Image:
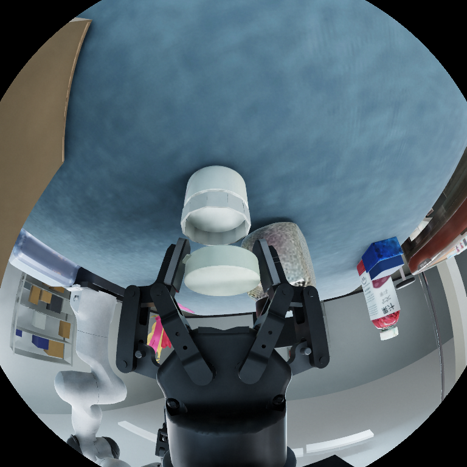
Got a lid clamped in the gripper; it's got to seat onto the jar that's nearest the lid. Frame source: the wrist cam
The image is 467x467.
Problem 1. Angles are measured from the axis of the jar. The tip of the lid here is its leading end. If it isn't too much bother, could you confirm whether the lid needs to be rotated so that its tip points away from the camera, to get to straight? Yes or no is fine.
No
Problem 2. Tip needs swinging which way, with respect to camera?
Toward the camera.
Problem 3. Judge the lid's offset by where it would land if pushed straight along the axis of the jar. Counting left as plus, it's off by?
-4.4 mm
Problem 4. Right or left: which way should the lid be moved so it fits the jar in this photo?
left
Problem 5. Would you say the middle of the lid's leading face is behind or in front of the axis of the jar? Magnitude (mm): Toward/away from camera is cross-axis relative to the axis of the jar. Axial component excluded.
14.2 mm behind
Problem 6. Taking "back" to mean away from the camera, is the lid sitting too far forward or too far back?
too far back
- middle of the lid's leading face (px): (221, 264)
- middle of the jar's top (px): (215, 229)
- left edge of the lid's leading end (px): (186, 264)
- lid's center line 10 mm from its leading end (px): (222, 276)
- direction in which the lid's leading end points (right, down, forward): [-0.05, -0.79, 0.61]
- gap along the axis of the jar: 22.2 mm
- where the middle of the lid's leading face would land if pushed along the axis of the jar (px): (221, 239)
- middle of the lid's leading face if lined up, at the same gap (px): (215, 256)
